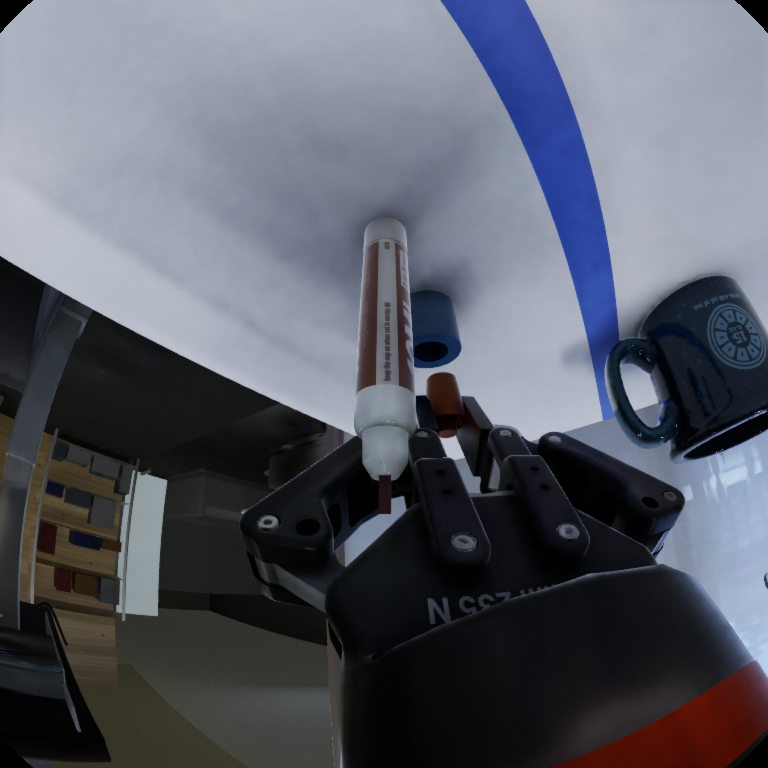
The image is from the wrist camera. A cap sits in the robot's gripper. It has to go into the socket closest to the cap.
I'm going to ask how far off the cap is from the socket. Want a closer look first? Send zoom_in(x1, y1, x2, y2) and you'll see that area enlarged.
zoom_in(350, 300, 510, 460)
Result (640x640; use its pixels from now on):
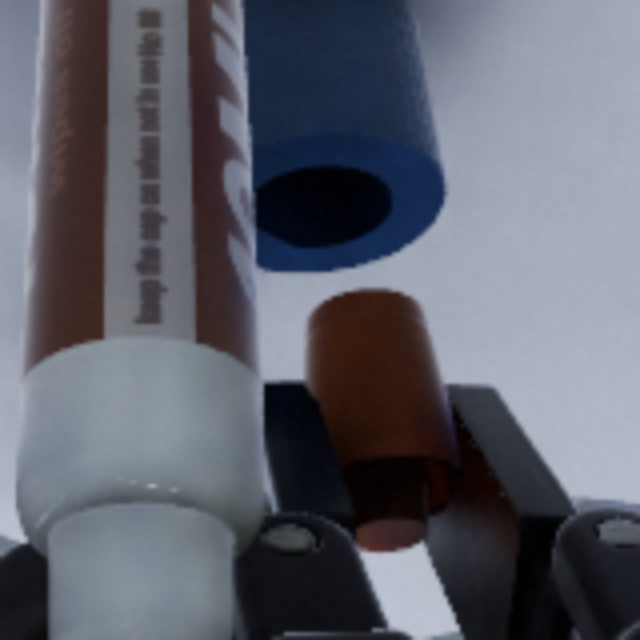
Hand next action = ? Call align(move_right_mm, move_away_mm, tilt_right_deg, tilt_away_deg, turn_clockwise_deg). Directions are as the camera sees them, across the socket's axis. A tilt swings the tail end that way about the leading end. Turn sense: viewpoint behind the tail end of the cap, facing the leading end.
align(-4.1, 0.3, 0, 5, 0)
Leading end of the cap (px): [365, 322]
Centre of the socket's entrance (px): [319, 208]
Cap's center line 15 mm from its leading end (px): [378, 431]
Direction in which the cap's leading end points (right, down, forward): [-0.01, -0.84, 0.54]
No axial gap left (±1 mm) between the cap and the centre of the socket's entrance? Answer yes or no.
No
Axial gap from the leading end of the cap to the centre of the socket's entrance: 17.2 mm
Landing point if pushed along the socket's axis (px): [350, 203]
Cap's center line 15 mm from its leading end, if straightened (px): [378, 436]
